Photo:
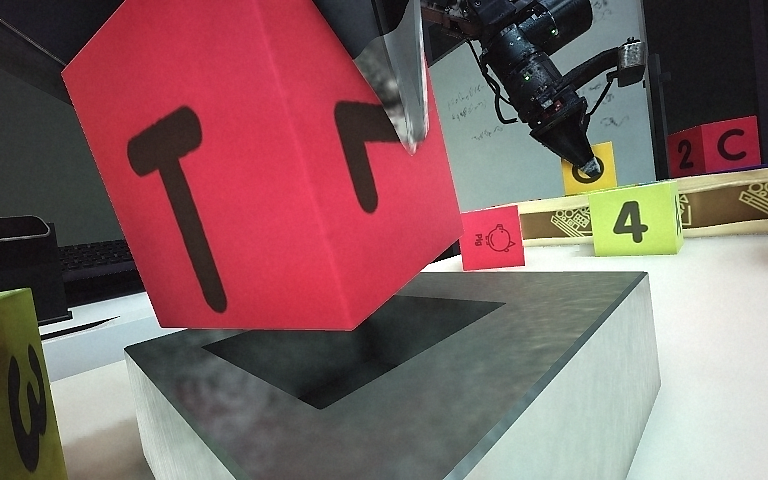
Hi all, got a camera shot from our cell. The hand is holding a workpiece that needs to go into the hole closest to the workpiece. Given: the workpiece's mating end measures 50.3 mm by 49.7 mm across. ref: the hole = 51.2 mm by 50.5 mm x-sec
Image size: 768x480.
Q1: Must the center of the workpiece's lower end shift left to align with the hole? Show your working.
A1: Leading end at [326, 277], hole at [351, 325]
Gap along the axis ≈ 11.9 mm
Pushed straight in, it lands at [335, 328]
Its miss has a component of 16.5 px left
Scale that way ≈ 4.43 px/mm
Offset = 16.5 / 4.43 = 3.7 mm
Answer: No

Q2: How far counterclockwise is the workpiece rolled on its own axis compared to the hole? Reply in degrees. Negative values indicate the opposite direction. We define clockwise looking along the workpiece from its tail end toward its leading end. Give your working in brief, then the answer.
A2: Across its leading end, its midline runs from [255, 284] to [427, 267]
Matched to the hole, that would run from [275, 275] to [409, 280]
So it's rolled about 15° counterclockwise
Answer: 15

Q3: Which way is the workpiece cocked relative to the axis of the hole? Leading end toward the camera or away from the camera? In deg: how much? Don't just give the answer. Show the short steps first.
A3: If it were straight, the workpiece would be seen about 83° from end-on
It's seen about 77° from end-on
Its tail end leans 83 - 77 = 6° toward the camera, so its leading end points away from the camera
Answer: Away, 6 degrees

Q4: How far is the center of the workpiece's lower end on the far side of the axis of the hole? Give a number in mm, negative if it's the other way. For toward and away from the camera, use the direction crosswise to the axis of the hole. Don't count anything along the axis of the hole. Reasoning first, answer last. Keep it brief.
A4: Leading end at [326, 277], hole at [351, 325]
Gap along the axis ≈ 11.9 mm
Pushed straight in, it lands at [335, 328]
Its miss has a component of 0.4 px toward the camera
Scale that way ≈ 1.22 px/mm
Offset = 0.4 / 1.22 = 0.3 mm
Answer: -0.3

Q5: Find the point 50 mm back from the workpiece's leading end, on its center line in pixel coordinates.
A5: [258, 45]

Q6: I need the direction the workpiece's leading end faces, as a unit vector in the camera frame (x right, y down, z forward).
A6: [0.25, 0.96, 0.16]

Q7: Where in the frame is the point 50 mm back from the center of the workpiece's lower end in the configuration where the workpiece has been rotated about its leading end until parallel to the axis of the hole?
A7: [290, 52]

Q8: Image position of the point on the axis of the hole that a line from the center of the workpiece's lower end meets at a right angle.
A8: [343, 274]
